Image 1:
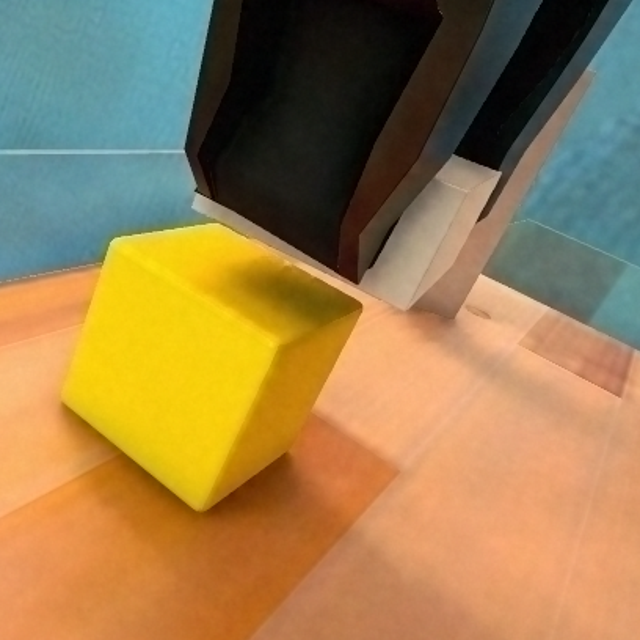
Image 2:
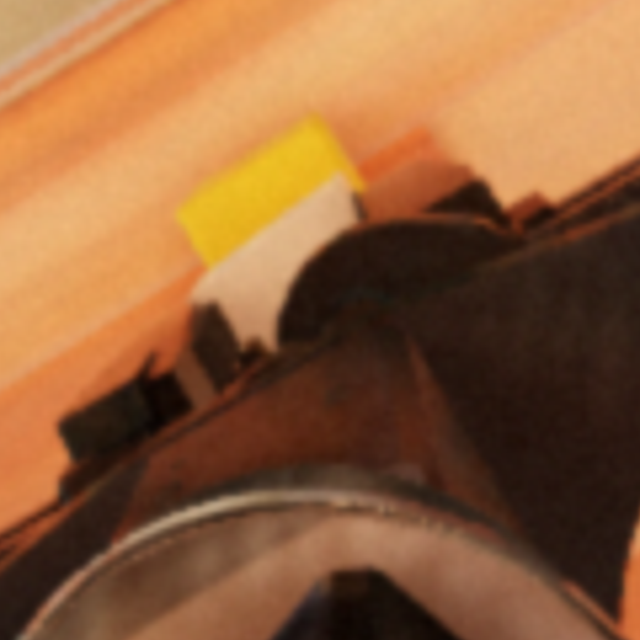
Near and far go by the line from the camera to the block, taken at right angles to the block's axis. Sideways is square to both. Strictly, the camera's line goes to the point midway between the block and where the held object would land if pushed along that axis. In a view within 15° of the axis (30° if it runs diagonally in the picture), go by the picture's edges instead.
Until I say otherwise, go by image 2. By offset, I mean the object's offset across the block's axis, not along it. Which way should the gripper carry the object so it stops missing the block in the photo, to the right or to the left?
It should carry it to the left.
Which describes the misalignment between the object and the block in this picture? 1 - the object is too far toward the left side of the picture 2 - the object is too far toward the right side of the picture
2
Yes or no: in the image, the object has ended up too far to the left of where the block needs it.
No
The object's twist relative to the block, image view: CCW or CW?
CCW
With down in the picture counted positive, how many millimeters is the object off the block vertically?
6.9 mm
